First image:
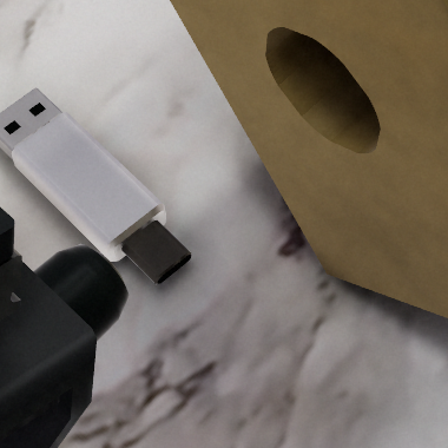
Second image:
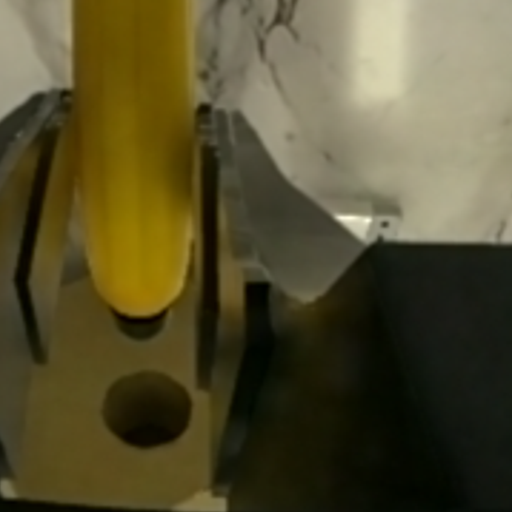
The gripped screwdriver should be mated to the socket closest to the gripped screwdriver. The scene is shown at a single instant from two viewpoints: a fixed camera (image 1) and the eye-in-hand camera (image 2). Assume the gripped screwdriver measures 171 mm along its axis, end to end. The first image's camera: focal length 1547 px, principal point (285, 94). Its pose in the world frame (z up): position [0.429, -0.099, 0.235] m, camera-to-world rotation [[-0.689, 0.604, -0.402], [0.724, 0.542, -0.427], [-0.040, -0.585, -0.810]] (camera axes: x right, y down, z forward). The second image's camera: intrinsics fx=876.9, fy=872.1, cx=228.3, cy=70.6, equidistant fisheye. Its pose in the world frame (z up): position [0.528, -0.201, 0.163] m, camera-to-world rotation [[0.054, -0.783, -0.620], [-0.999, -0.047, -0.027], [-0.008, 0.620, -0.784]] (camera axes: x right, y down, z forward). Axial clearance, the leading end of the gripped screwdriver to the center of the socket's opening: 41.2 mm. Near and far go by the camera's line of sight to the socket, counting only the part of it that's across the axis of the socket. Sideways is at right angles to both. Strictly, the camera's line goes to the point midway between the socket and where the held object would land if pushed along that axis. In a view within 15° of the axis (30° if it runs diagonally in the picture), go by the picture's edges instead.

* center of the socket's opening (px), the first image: (321, 91)
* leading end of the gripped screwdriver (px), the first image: (109, 266)
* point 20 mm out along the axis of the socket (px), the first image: (223, 178)
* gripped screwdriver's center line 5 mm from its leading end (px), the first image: (81, 292)
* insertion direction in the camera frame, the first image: [0.69, -0.60, 0.40]
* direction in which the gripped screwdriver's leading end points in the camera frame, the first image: [0.69, -0.62, 0.39]
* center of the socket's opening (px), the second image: (147, 408)
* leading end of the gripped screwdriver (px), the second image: (141, 326)
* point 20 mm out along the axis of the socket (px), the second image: (145, 366)
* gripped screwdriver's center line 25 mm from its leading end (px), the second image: (138, 248)
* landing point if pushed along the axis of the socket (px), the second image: (145, 420)
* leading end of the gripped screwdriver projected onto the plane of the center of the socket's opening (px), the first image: (322, 78)
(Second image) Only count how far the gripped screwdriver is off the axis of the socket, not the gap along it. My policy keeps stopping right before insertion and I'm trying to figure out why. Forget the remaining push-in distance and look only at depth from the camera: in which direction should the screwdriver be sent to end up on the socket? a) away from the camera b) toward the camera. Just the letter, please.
a
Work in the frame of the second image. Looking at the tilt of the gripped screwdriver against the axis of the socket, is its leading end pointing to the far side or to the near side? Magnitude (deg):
1° to the near side
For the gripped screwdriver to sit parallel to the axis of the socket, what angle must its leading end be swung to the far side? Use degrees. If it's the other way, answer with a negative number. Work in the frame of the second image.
1
